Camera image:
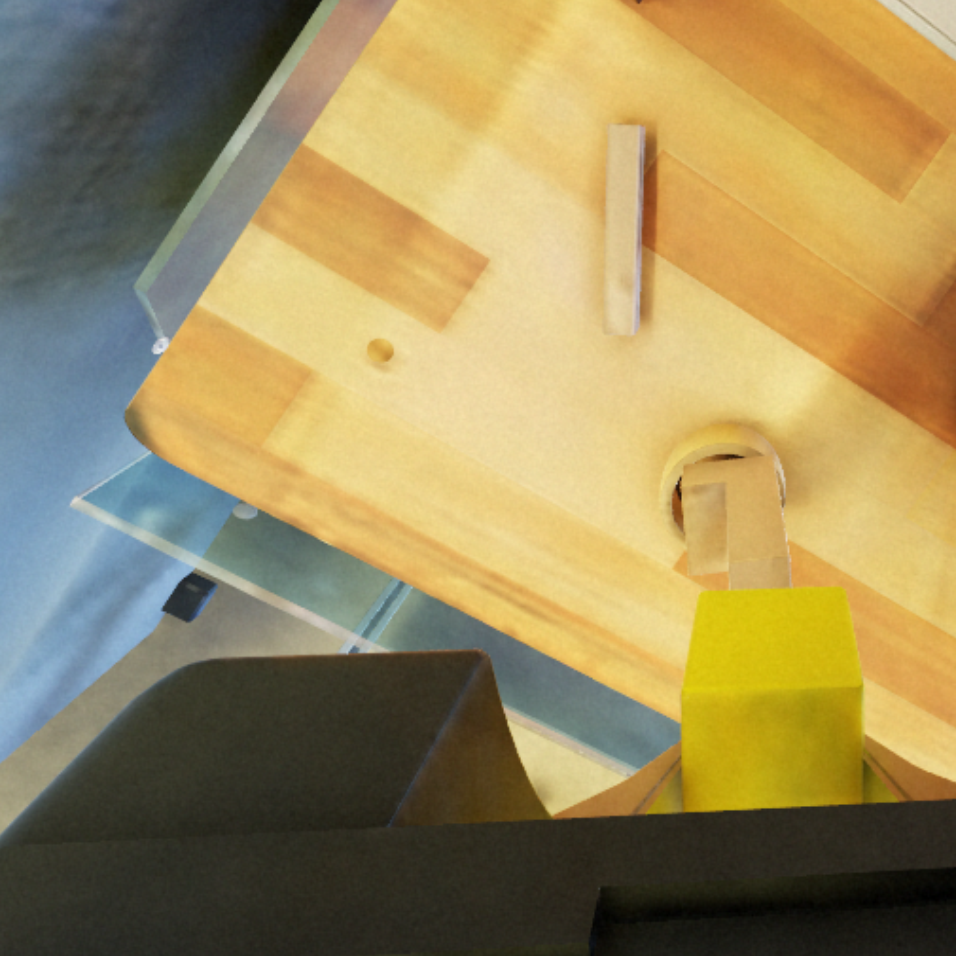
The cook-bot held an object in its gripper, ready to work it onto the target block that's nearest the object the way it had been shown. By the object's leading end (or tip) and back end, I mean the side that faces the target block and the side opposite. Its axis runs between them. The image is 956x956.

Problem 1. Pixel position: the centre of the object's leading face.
(772, 730)

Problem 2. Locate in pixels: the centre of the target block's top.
(761, 613)

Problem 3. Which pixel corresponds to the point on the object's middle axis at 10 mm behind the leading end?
(772, 771)

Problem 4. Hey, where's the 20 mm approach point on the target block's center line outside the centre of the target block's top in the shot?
(766, 673)

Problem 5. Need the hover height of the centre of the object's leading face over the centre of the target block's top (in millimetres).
35.6

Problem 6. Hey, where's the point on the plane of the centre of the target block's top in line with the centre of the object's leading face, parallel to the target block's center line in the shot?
(762, 612)

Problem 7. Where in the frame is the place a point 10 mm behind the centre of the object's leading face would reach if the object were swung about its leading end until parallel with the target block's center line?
(776, 774)

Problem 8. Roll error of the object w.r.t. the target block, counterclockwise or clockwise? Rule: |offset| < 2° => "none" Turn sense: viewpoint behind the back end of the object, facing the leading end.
Clockwise

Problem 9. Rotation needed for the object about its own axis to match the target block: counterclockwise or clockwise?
Counterclockwise

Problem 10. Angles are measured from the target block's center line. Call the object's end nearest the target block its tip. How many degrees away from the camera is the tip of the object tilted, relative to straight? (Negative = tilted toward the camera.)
3.9°

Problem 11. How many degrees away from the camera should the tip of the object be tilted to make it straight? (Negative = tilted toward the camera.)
-3.9°

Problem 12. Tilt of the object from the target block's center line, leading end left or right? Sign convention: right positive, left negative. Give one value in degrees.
3.6

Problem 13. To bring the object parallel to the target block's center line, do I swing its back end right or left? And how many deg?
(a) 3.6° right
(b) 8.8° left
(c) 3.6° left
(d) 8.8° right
a

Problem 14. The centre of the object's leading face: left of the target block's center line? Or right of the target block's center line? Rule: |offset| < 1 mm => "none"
none

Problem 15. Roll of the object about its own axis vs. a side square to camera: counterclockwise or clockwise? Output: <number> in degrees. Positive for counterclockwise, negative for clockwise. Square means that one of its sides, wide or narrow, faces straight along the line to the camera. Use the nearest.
-0.3

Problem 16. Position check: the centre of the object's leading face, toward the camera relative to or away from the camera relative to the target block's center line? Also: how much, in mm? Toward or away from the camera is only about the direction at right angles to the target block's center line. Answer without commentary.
0.2 mm toward

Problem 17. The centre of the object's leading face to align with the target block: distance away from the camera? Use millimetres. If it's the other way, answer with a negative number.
0.2
